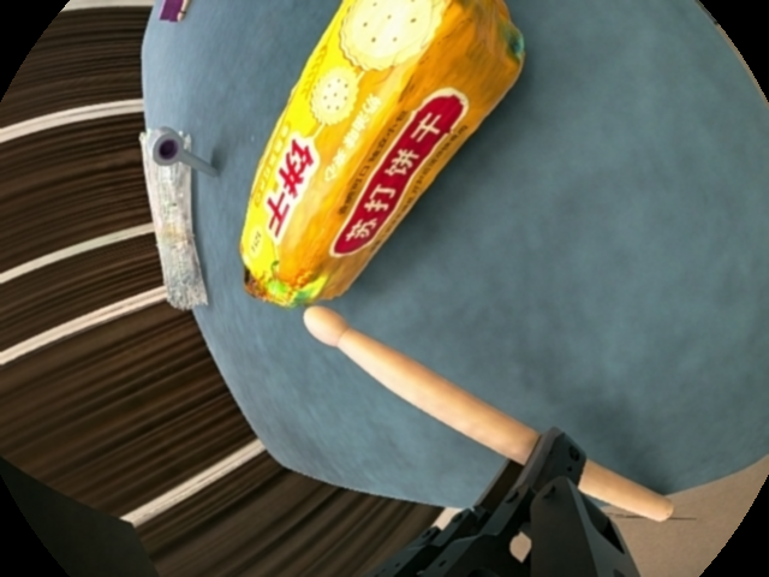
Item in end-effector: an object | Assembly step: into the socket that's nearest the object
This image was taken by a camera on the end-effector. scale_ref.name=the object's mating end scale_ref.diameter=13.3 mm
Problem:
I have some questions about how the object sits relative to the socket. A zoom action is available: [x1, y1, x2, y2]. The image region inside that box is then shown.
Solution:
[90, 70, 430, 410]
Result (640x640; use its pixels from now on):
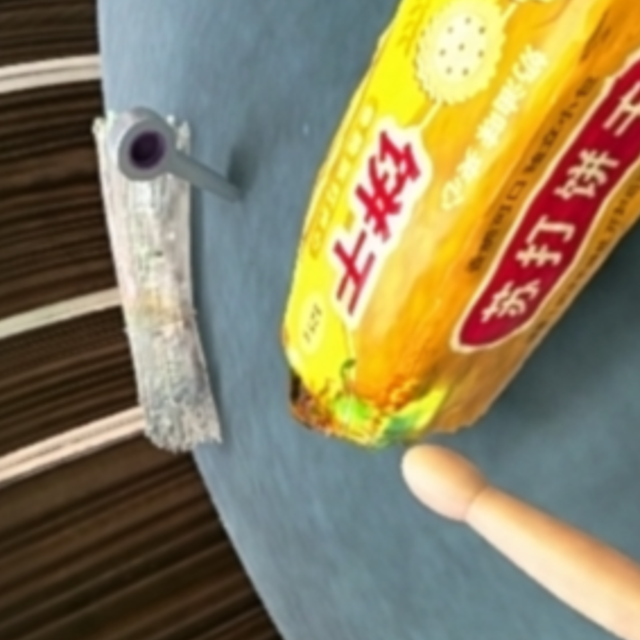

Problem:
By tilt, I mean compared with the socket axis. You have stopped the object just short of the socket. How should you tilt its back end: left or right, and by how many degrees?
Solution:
Left, 10.7°

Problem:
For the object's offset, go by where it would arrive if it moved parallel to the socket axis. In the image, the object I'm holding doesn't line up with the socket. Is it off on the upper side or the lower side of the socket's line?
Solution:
lower

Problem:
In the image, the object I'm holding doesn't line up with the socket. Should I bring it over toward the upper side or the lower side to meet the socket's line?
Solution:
upper

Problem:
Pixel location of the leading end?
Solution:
(407, 454)

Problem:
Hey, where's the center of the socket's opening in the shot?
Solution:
(147, 150)

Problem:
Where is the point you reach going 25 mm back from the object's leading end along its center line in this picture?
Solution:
(497, 516)

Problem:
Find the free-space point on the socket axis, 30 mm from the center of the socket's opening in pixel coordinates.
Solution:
(159, 165)

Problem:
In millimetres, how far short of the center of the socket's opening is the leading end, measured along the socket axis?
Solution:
Hard to tell at this size: about 212 to 244 mm. A closer look would settle it.

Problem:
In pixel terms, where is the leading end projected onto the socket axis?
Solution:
(411, 435)

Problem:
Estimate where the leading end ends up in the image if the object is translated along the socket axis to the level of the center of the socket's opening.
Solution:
(146, 161)
